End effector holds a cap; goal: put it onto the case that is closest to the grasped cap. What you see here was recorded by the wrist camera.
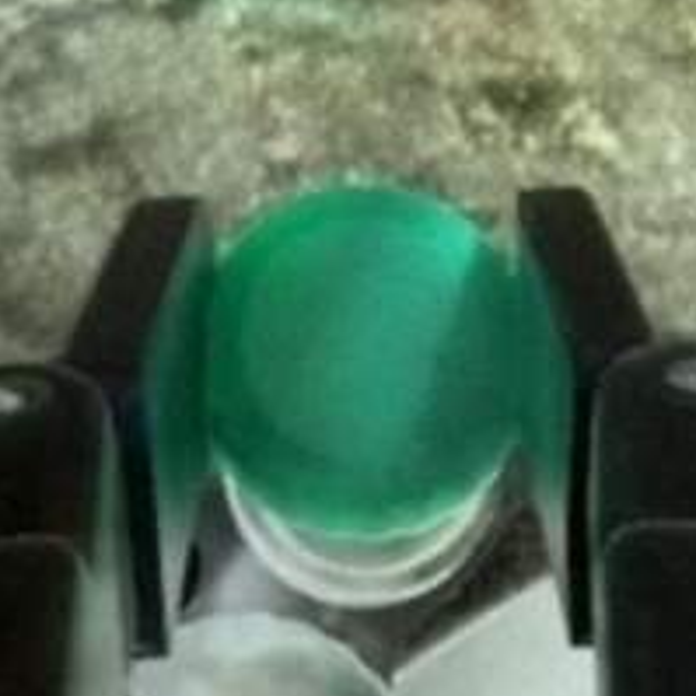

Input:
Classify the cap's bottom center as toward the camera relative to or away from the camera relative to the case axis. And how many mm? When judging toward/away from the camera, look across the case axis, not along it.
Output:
5.1 mm away
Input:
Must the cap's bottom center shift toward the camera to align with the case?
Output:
yes
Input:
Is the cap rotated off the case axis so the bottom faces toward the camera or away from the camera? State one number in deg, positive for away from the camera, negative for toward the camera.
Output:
5
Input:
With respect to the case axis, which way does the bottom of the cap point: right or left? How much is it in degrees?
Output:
4° right
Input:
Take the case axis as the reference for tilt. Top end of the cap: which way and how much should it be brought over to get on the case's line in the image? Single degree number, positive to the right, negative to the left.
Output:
4°
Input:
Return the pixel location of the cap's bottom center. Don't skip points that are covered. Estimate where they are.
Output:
[362, 364]
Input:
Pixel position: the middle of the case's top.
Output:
[369, 438]
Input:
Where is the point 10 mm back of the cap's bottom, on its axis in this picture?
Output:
[362, 334]
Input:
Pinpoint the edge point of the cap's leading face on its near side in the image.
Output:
[304, 536]
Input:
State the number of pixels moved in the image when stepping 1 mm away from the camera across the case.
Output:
10.6
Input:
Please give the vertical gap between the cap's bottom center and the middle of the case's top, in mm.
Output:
4.1
